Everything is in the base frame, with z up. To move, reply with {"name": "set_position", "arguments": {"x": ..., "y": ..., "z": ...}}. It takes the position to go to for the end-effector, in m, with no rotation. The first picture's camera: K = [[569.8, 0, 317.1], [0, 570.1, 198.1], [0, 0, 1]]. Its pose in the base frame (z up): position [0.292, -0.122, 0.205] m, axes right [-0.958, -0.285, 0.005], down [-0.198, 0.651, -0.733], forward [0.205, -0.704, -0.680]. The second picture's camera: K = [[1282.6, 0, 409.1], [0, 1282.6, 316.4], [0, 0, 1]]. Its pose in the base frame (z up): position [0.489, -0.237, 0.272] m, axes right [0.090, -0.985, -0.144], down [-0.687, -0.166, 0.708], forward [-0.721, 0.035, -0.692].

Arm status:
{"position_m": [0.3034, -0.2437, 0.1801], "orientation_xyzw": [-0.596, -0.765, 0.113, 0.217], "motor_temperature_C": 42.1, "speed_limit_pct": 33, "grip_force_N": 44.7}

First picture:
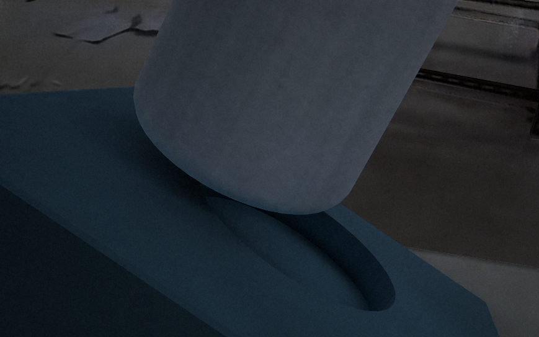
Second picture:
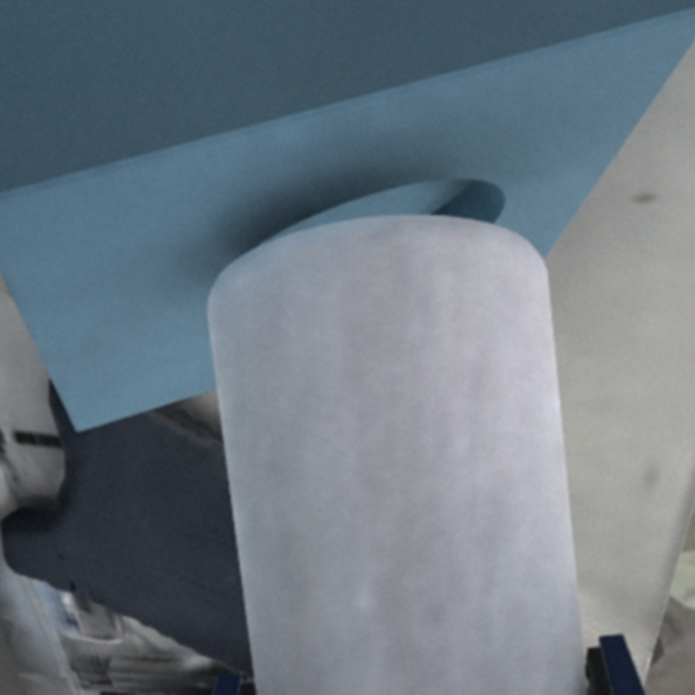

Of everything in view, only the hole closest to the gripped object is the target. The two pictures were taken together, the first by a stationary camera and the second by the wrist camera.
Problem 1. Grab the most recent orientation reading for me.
[-0.596, -0.765, 0.113, 0.217]
